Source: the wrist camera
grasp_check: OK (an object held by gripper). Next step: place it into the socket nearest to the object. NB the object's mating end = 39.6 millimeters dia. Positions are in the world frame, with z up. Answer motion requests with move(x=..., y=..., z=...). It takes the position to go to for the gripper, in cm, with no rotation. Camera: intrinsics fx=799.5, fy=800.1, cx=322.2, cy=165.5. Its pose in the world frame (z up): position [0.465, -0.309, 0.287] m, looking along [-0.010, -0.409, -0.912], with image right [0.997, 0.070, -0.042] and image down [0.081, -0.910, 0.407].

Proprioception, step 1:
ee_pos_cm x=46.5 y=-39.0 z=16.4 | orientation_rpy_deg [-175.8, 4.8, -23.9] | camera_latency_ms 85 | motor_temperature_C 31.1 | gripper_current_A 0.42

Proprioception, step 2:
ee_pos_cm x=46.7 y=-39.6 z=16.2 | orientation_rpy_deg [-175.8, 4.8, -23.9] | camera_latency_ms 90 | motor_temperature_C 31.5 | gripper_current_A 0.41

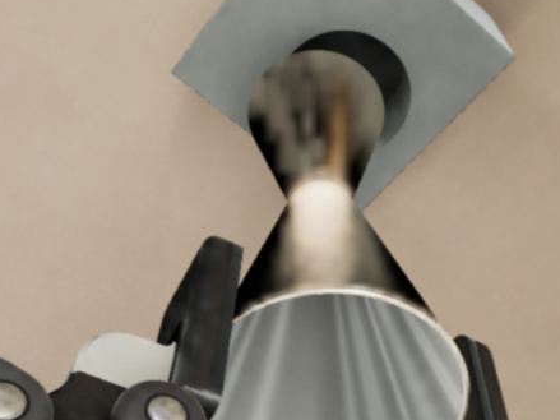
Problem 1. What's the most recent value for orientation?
[-175.8, 4.8, -23.9]
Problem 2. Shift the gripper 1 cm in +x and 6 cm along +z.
move(x=47.7, y=-39.6, z=22.2)
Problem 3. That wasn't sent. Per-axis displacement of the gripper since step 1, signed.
x=0.2 y=-0.6 z=-0.2
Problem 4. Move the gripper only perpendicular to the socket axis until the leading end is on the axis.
move(x=47.5, y=-39.5, z=16.2)
